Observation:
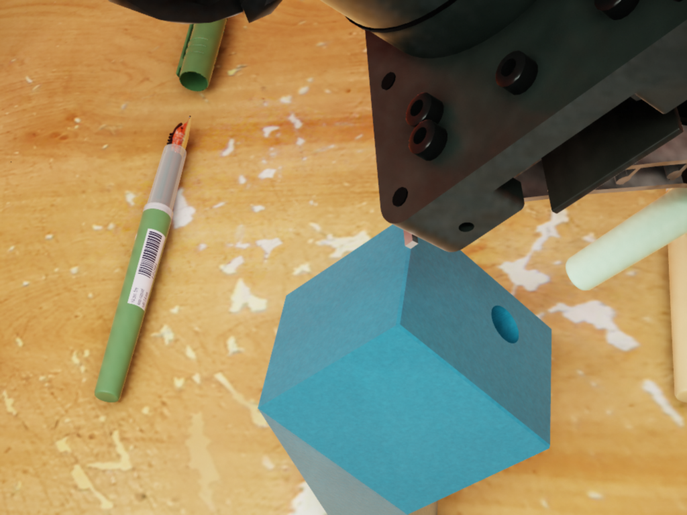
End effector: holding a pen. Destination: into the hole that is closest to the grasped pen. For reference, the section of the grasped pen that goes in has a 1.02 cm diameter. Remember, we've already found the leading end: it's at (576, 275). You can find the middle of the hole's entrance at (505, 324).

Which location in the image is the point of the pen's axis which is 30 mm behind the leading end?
(673, 214)

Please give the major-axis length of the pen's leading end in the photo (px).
38 px

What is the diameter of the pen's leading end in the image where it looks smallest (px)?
18 px

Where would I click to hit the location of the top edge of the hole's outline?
(494, 306)

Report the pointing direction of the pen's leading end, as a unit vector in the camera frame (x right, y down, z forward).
[-0.64, 0.49, 0.60]

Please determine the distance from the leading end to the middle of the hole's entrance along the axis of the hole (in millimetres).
24.9 mm

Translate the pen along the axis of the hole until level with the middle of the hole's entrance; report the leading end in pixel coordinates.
(499, 318)

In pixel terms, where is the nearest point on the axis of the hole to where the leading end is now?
(581, 281)

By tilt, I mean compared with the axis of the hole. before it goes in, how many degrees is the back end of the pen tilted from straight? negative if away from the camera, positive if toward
+3°

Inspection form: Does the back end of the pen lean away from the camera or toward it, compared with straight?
The back end leans 3° toward the camera.

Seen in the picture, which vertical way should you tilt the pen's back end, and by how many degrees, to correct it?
Down, 2°

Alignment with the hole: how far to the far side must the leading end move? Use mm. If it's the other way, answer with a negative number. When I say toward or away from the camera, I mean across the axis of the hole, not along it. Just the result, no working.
+1.0
